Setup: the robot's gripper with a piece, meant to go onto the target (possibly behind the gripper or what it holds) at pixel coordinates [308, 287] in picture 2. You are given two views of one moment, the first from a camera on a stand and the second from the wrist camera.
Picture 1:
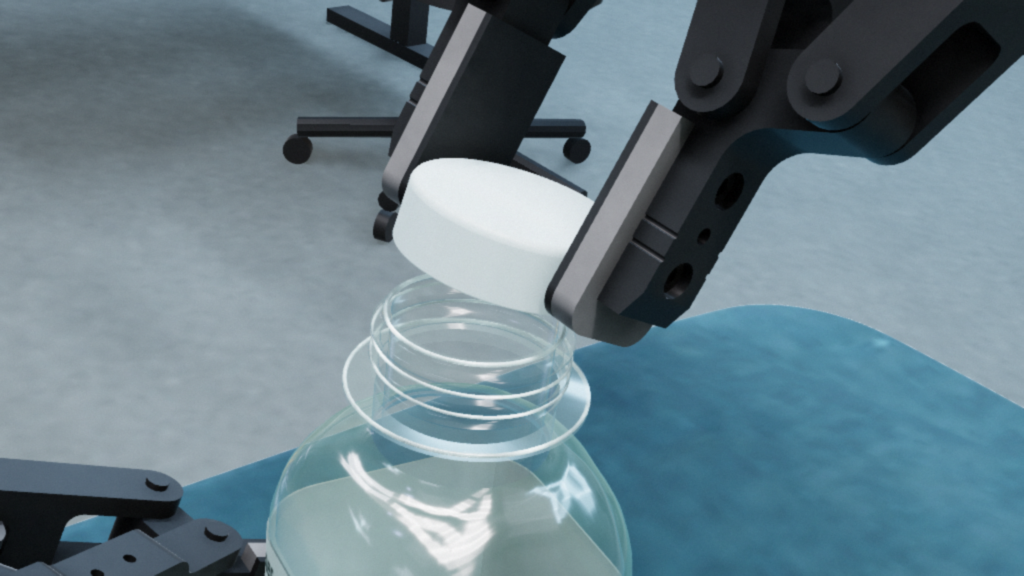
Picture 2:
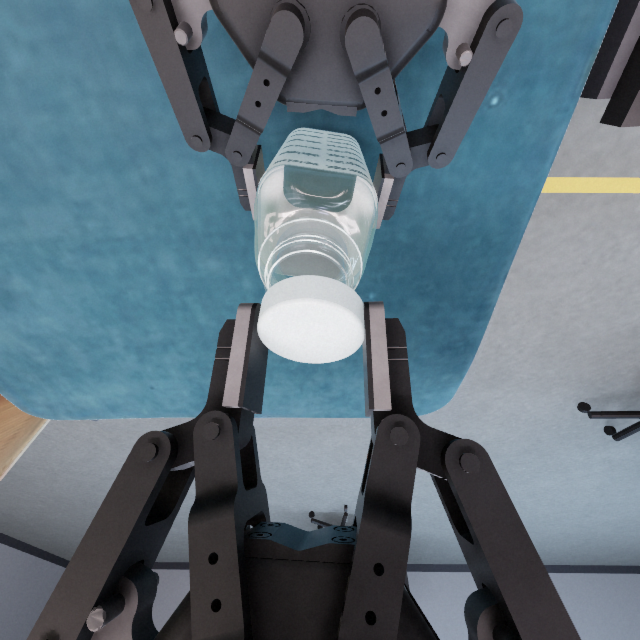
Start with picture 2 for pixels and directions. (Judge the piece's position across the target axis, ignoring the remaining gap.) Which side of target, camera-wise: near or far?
Far.
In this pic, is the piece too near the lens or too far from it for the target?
Too far
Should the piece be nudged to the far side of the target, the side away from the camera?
No
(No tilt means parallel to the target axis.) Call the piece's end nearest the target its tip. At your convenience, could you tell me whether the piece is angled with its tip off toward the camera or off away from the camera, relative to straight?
Toward
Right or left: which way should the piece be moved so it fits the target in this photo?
left
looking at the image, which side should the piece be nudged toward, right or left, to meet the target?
left
